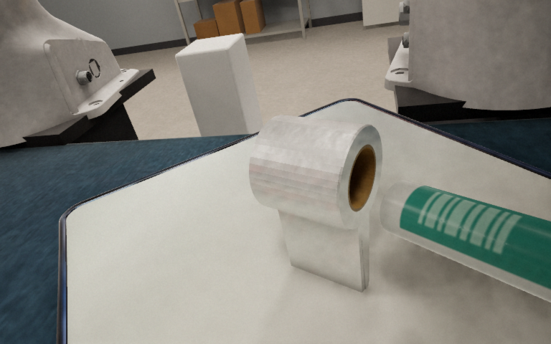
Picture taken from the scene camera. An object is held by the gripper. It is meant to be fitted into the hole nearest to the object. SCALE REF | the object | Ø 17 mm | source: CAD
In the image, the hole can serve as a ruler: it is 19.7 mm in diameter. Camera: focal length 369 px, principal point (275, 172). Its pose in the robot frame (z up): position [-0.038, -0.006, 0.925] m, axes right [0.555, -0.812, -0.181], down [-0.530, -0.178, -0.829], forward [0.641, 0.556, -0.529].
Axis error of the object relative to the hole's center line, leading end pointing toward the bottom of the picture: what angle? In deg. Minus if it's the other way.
-5

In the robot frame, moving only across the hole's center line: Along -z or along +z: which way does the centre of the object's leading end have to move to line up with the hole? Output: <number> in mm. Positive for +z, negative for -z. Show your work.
Move toward the bottom of the picture ≈ -6.2 mm, along [-0.63, 0.00, -0.78]
Move to the far side ≈ -3.7 mm, along [0.78, 0.00, -0.63]
z: -6.2 × -0.78 + -3.7 × -0.63 = 7.2 mm
Answer: +7.2

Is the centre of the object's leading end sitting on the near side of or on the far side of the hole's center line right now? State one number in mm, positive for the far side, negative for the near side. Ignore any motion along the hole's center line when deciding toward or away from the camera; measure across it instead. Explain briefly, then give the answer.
Leading end at (396, 206), hole at (362, 178)
Gap along the axis ≈ 11.2 mm
Pushed straight in, it lands at (362, 198)
Its miss has a component of 4.1 px to the far side
Scale that way ≈ 1.11 px/mm
Offset = 4.1 / 1.11 = 3.7 mm
Answer: +3.7

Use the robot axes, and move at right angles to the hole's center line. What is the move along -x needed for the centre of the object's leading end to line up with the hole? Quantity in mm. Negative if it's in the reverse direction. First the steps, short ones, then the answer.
Move toward the bottom of the picture ≈ -6.2 mm, along [-0.63, 0.00, -0.78]
Move to the far side ≈ -3.7 mm, along [0.78, 0.00, -0.63]
x: -6.2 × -0.63 + -3.7 × 0.78 = 1.0 mm
Answer: -1.0

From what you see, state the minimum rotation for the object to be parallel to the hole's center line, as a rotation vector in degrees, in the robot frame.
[7, 0, 18]

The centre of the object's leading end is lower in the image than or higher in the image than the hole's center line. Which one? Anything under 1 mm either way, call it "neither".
Lower

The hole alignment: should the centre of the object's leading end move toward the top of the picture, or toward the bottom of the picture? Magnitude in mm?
6.2 mm up

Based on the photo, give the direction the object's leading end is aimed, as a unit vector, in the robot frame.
[0.31, 0.94, -0.13]

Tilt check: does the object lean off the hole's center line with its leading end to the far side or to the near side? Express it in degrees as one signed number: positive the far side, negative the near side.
+19

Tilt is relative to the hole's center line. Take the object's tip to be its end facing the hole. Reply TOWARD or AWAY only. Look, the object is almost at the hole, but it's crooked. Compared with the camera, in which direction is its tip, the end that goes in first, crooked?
AWAY

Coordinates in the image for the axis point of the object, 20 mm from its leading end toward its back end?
(459, 228)

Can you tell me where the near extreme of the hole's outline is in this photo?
(351, 175)

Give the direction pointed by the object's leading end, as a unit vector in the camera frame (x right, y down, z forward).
[-0.57, -0.22, 0.79]

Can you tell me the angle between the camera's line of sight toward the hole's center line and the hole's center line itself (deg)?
69

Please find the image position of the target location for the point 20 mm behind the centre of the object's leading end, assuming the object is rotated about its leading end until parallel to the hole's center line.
(468, 222)
